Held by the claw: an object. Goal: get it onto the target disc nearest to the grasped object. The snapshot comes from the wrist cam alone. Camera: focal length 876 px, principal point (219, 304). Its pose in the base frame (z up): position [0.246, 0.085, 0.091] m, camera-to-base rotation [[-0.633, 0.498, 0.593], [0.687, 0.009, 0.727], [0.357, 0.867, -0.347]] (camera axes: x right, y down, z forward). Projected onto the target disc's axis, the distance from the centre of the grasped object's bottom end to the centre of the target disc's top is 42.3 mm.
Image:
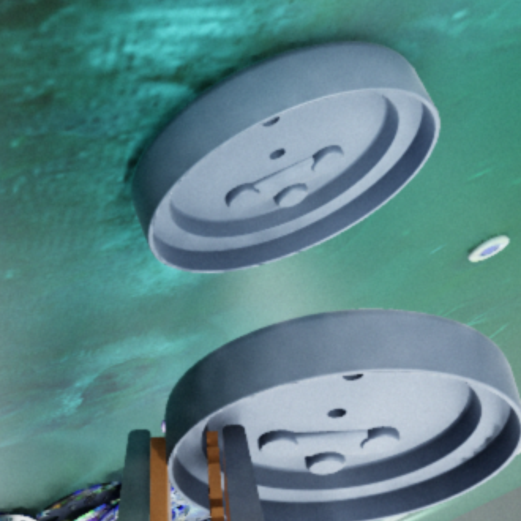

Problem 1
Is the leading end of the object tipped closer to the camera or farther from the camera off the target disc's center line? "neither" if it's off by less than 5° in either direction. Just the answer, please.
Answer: farther
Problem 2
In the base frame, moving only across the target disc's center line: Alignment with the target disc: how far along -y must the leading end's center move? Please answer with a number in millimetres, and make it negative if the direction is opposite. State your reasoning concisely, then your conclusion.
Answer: Move right ≈ 9.7 mm, along [-0.84, 0.54, 0.00]
Move farther from the camera ≈ 1.4 mm, along [0.54, 0.84, 0.00]
y: 9.7 × 0.54 + 1.4 × 0.84 = 6.4 mm
=> -6.4
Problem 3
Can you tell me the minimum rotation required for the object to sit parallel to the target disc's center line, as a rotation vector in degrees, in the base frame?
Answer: [-21, -1, 0]
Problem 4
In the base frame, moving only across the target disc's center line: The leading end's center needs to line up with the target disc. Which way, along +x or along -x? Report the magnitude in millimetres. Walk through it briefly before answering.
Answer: Move right ≈ 9.7 mm, along [-0.84, 0.54, 0.00]
Move farther from the camera ≈ 1.4 mm, along [0.54, 0.84, 0.00]
x: 9.7 × -0.84 + 1.4 × 0.54 = -7.4 mm
=> 7.4 mm -x
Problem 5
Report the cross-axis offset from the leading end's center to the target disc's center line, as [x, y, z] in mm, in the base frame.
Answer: [-7.4, 6.4, 0.0]
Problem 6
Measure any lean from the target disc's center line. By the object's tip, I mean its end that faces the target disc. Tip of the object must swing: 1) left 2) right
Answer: 1
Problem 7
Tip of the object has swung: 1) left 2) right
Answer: 2
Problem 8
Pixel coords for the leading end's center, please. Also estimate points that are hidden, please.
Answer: (334, 397)
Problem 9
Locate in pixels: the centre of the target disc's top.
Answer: (295, 192)
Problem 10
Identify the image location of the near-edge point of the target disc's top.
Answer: (266, 117)
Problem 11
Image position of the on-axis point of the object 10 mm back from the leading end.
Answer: (342, 445)
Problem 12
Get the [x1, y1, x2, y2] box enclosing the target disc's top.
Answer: [147, 87, 440, 273]
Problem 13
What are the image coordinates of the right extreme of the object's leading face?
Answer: (502, 359)
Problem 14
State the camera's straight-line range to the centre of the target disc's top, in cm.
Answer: 18.2 cm
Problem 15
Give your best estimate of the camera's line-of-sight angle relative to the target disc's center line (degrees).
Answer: 65
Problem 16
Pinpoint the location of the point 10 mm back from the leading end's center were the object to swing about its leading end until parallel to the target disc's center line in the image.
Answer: (356, 446)
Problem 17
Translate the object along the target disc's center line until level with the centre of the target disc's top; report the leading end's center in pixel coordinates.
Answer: (251, 210)
